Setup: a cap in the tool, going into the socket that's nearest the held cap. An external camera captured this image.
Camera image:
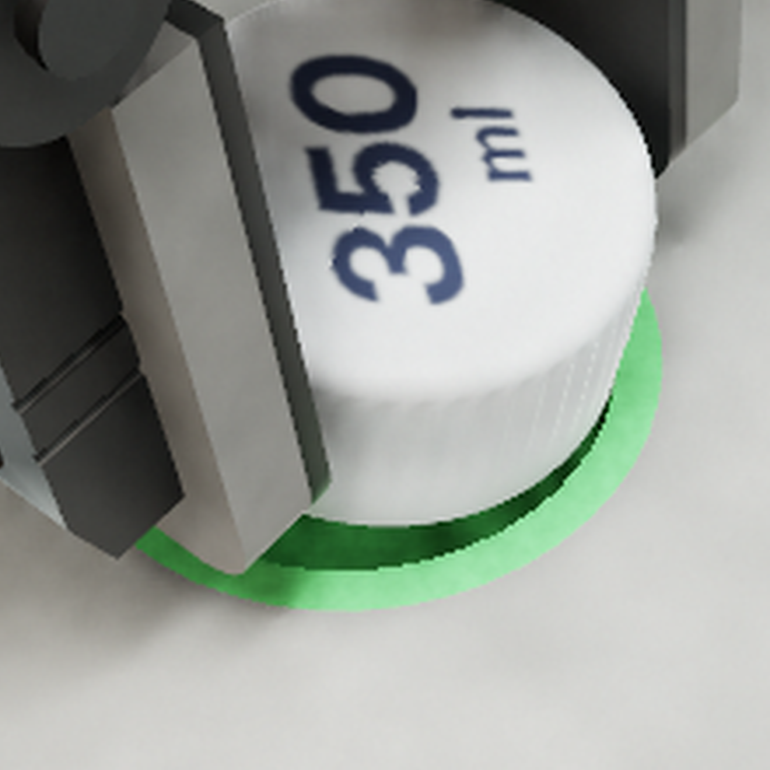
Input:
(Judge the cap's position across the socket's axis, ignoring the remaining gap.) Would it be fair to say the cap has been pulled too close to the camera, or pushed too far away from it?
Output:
pulled
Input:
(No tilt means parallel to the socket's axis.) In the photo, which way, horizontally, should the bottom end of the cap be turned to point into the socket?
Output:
Right
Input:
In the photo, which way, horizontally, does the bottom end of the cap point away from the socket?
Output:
Left
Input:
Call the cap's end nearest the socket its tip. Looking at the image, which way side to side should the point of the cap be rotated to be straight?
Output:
Right
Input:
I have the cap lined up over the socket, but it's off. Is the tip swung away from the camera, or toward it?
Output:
Away from the camera.
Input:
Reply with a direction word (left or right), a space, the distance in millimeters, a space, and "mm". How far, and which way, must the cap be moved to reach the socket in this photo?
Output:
left 1.6 mm
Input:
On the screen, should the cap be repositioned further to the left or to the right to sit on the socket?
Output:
It should be repositioned further to the left.
